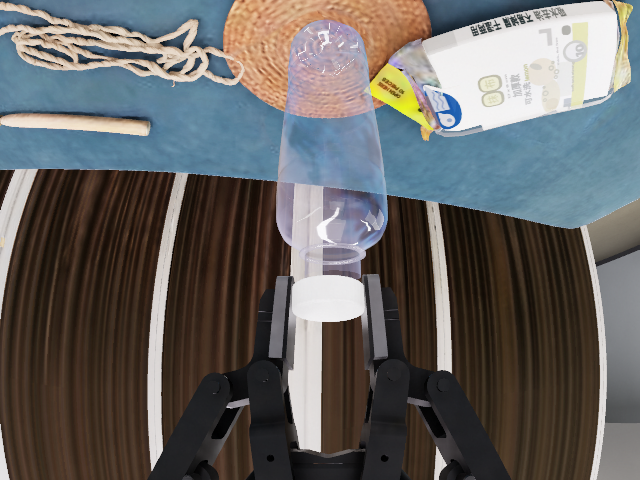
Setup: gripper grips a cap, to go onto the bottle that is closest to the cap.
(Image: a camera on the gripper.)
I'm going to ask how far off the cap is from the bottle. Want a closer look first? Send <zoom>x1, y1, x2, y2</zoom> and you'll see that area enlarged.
<zoom>270, 200, 400, 330</zoom>
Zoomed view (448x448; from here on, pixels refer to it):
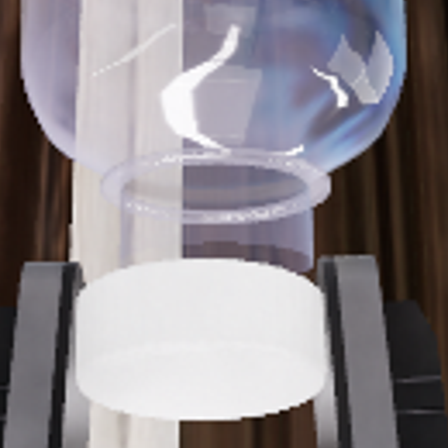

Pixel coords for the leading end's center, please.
(200, 307)

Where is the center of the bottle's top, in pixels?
(215, 194)

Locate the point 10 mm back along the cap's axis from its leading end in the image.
(200, 382)

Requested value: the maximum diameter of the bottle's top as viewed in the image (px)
232

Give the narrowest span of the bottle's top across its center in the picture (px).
68

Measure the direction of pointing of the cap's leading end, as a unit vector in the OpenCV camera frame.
[0.00, -0.86, 0.51]

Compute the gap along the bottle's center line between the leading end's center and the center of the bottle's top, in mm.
15.7

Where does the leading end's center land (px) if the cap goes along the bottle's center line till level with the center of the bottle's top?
(199, 189)

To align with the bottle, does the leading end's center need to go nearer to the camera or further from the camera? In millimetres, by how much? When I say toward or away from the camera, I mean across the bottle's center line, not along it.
2.4 mm further

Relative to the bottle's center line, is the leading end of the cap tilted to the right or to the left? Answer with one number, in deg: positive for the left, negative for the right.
0

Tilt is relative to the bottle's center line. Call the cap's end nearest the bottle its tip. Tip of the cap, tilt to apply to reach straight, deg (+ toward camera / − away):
11°

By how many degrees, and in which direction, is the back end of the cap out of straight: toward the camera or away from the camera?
11°, toward the camera

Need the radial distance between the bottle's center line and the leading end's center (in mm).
3.1
